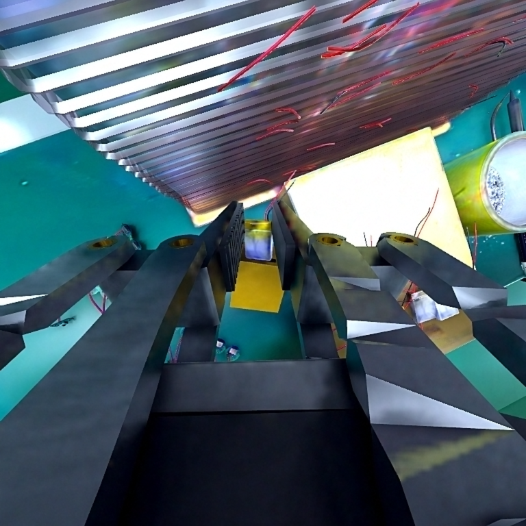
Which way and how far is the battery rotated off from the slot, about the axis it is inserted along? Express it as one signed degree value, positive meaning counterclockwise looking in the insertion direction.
-14°
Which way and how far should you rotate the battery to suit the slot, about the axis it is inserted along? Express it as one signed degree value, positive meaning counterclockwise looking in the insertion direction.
+14°
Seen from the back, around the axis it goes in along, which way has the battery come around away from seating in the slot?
Clockwise
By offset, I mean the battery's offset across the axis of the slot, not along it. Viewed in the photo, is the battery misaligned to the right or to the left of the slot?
Left
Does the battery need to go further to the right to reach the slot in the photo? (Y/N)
Y
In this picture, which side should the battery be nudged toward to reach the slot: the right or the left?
It should be nudged toward the right.
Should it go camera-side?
No.
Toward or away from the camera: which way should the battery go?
Away from the camera
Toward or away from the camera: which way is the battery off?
Toward the camera
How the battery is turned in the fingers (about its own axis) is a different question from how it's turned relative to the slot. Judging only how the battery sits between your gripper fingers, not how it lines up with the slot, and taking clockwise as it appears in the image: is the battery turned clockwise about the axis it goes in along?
Yes
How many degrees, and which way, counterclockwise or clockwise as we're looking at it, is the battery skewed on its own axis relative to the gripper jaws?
15 degrees clockwise
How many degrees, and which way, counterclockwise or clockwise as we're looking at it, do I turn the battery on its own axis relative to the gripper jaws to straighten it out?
15 degrees counterclockwise
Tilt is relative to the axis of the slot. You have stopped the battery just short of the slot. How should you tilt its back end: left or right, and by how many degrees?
Right, 10°
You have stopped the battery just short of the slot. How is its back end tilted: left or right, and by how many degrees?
Left, 10°
